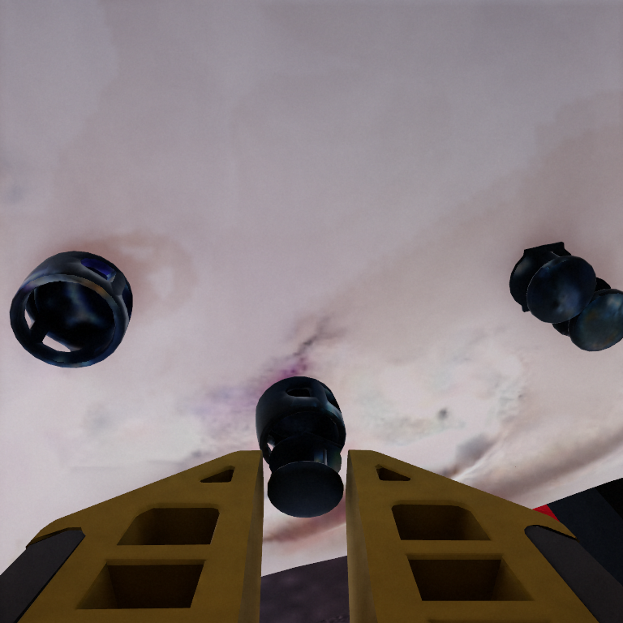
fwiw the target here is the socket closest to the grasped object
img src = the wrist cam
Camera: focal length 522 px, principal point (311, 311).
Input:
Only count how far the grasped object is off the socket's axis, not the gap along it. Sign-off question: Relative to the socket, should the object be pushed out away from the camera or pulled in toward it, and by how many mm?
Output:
In toward the camera, 3 mm
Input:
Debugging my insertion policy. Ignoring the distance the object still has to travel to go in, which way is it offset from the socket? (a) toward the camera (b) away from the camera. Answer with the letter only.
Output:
b
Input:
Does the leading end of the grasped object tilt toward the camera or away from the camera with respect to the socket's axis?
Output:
toward
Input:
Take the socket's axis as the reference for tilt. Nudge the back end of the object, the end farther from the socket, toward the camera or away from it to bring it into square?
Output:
Toward the camera
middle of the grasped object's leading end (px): (305, 459)
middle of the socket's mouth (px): (303, 442)
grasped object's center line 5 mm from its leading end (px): (305, 481)
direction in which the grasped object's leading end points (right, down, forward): [-0.01, -0.52, 0.85]
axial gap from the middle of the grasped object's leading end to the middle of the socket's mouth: 2 mm
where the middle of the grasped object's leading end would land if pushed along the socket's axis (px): (303, 453)
